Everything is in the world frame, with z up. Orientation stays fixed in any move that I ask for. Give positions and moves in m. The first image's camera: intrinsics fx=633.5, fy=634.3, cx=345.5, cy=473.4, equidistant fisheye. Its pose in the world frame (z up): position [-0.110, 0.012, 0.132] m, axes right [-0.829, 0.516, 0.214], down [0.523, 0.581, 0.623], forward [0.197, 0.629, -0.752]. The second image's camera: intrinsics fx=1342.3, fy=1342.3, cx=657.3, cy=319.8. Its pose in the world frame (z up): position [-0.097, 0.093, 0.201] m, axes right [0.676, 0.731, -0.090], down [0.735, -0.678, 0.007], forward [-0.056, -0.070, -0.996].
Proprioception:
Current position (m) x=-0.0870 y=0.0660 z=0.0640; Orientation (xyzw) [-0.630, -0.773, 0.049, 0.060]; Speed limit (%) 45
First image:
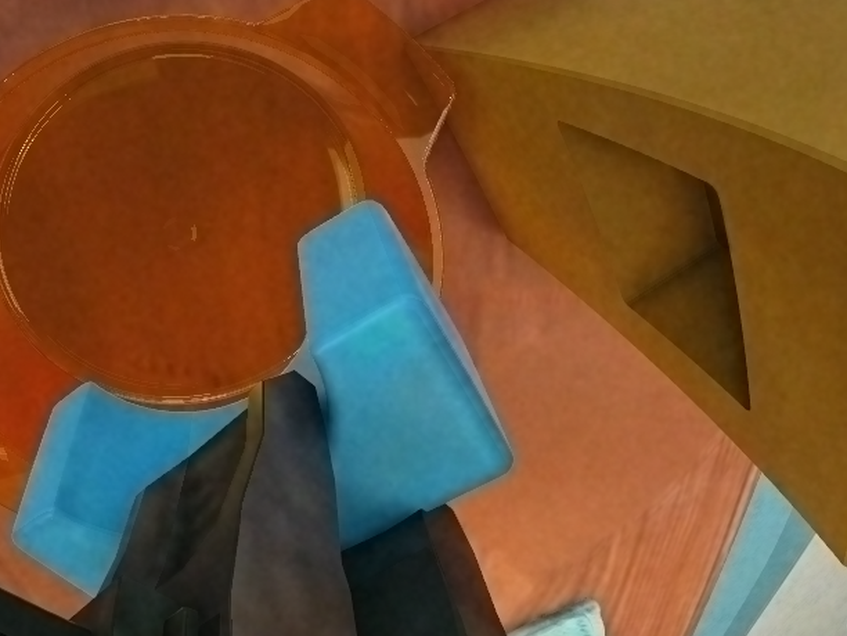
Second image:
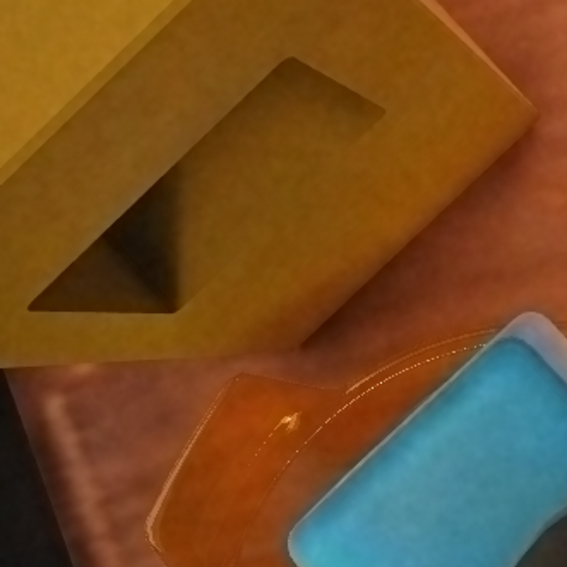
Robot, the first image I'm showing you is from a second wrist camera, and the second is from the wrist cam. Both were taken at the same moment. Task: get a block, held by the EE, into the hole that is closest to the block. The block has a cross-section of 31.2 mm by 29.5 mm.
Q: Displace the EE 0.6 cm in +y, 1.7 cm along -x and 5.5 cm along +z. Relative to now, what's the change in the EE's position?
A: x=-0.0170 y=0.0060 z=0.0550
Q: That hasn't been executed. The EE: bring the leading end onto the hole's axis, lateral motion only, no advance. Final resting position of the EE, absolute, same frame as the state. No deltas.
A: x=-0.0870 y=0.0683 z=0.0731
